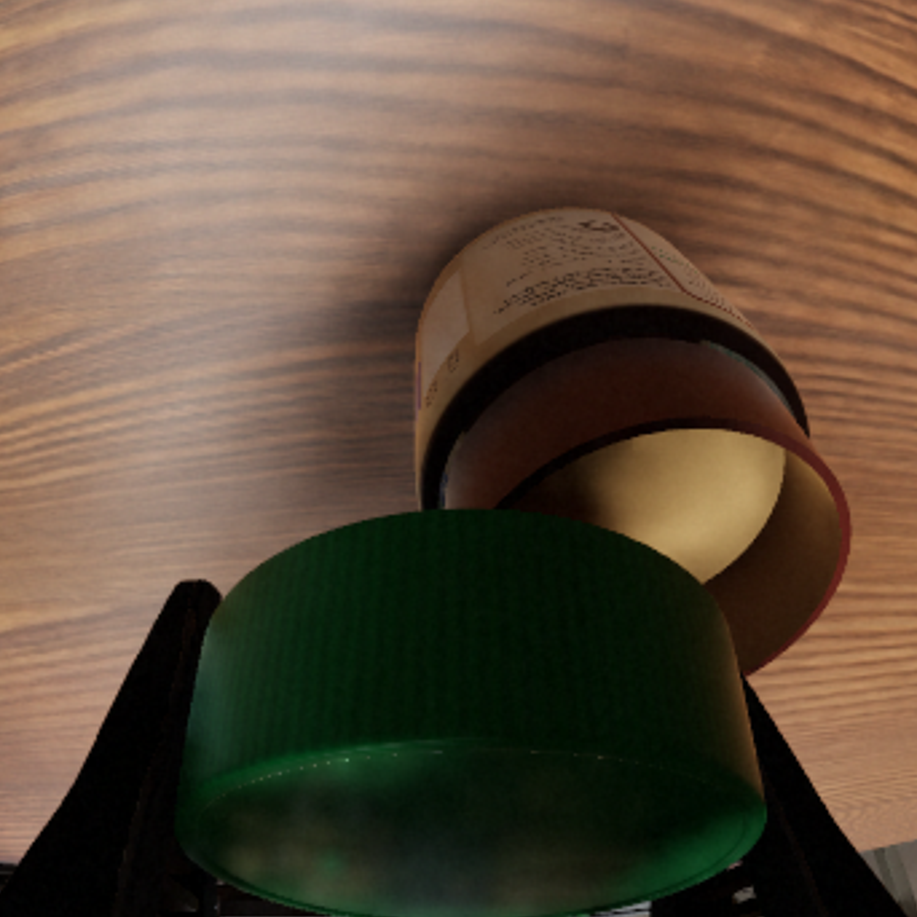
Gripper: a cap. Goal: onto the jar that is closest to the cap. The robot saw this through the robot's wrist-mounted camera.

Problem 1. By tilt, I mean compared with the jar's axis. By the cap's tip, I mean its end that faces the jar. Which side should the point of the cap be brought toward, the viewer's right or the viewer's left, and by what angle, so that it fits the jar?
The viewer's left, 5°

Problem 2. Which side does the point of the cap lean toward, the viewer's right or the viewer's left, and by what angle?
The viewer's right, 5°

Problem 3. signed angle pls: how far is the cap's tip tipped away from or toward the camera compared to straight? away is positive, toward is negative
-5°

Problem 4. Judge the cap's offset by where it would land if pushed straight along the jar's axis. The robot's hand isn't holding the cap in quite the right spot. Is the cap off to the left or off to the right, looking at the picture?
It's off to the left.

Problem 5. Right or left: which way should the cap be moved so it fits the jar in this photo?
right
